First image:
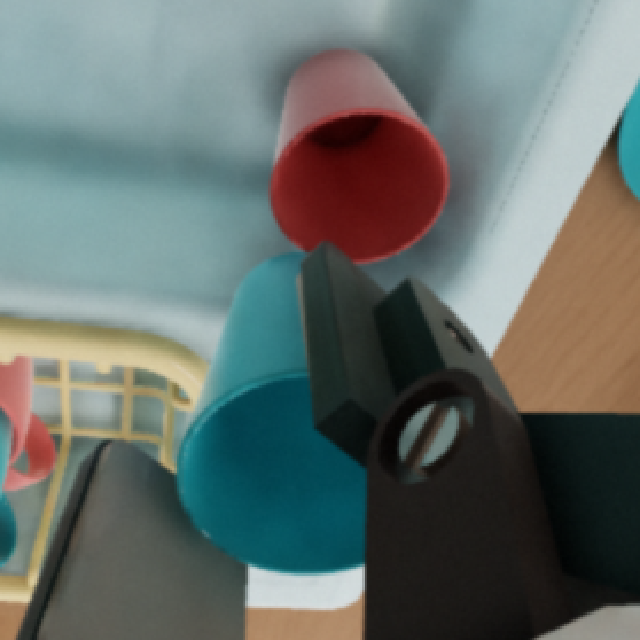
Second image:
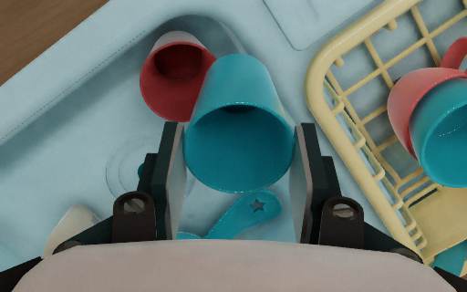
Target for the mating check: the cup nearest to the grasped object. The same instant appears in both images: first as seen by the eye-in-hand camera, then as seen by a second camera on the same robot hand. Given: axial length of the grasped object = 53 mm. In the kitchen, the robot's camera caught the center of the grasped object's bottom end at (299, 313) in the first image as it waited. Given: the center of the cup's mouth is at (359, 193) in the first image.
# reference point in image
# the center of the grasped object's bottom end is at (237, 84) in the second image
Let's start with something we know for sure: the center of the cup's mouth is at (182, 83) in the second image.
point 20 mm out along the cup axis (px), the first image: (370, 243)
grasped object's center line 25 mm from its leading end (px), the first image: (303, 376)
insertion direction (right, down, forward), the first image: [-0.02, -0.62, 0.79]
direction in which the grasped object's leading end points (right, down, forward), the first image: [0.00, -0.43, 0.90]
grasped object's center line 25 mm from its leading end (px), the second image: (238, 112)
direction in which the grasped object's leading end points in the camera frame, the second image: [0.00, -0.57, 0.82]
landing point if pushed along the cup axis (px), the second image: (231, 73)
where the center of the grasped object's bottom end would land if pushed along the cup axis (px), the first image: (296, 265)

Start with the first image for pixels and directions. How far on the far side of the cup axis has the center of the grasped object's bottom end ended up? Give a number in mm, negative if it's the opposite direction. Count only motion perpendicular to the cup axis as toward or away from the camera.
18.2

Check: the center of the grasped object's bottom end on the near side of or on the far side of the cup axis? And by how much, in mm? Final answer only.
18.2 mm to the far side

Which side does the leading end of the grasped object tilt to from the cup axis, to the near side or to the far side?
far side

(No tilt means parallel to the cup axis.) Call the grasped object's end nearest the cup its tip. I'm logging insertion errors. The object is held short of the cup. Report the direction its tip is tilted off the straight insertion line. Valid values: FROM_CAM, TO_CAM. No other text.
FROM_CAM

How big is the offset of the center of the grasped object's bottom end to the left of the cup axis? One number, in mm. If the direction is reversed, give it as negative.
17.5

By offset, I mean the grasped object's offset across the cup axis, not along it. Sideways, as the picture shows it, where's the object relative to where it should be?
Too far left

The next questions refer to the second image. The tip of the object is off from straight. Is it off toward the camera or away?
toward

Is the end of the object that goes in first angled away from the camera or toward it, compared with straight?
toward
